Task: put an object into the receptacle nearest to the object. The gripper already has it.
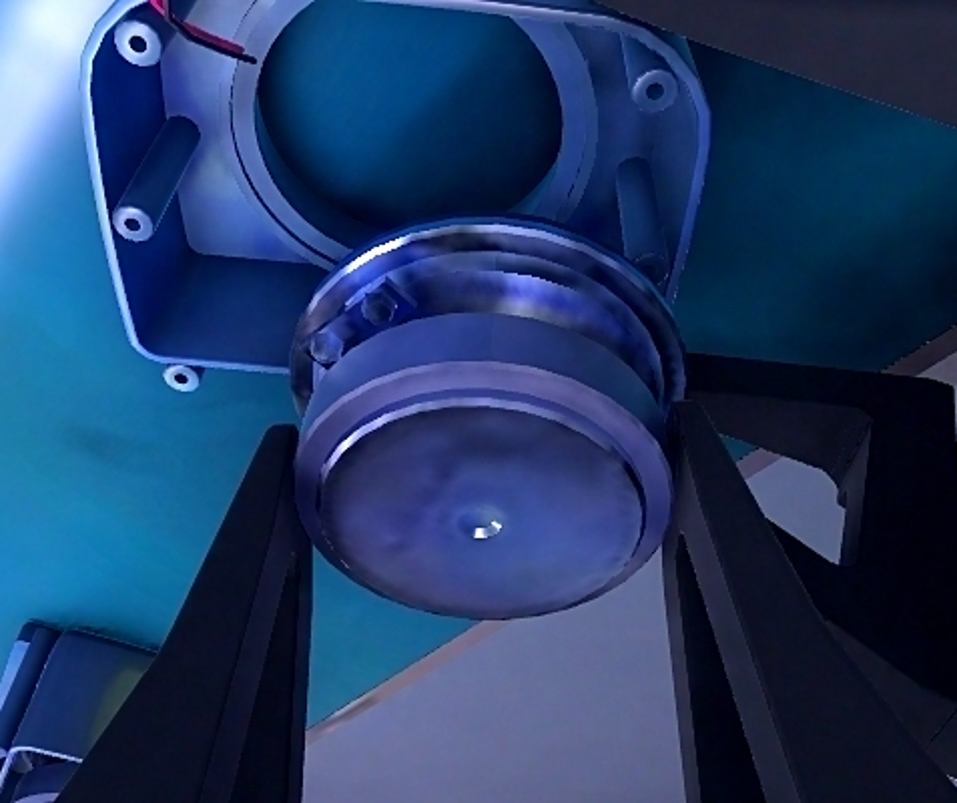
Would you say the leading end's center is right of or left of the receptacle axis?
Right
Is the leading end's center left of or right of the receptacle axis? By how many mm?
Right, 15.0 mm
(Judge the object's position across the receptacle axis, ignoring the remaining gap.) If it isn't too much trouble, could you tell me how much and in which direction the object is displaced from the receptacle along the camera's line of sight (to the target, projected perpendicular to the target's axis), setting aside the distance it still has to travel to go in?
16.1 mm away from the camera
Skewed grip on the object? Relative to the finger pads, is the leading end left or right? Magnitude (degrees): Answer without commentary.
Right, 3 degrees
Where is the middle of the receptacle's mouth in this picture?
(392, 216)
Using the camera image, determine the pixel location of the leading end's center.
(487, 376)
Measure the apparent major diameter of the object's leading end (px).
387 px
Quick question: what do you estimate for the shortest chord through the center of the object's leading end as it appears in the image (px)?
292 px
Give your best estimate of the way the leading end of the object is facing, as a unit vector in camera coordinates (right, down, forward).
[0.06, -0.68, 0.73]
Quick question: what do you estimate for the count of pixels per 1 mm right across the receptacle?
7.5
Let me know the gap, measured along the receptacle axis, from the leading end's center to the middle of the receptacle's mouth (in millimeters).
11.7 mm
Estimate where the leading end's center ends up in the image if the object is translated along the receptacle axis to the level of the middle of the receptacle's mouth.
(490, 323)
